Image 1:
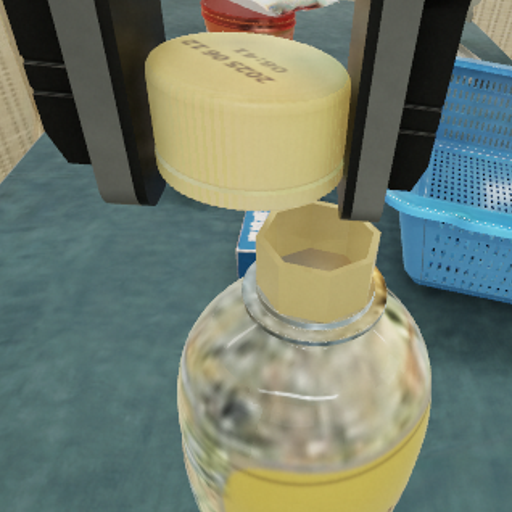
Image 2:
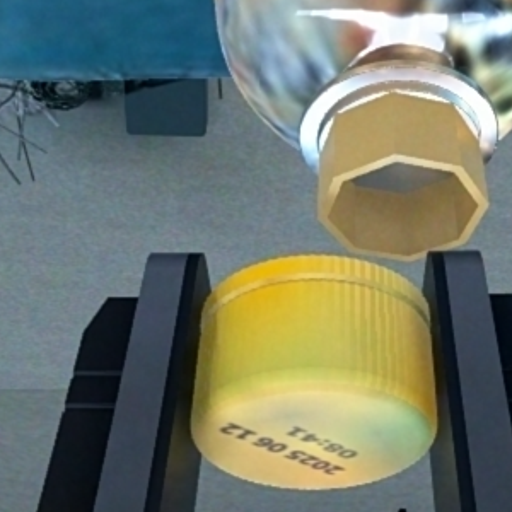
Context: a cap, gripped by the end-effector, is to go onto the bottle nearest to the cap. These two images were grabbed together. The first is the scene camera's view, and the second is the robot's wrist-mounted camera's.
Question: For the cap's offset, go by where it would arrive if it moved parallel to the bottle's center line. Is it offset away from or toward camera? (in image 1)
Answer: Toward

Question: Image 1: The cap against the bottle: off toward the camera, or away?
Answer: toward the camera
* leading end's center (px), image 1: (254, 161)
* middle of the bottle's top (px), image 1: (320, 234)
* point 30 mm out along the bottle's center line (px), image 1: (331, 88)
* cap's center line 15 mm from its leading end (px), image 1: (253, 73)
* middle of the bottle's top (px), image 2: (402, 211)
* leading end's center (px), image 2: (316, 321)
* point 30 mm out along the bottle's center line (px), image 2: (414, 405)
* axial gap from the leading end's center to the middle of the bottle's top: 17 mm
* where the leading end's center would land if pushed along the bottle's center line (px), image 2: (320, 221)
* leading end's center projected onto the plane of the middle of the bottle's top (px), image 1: (257, 238)
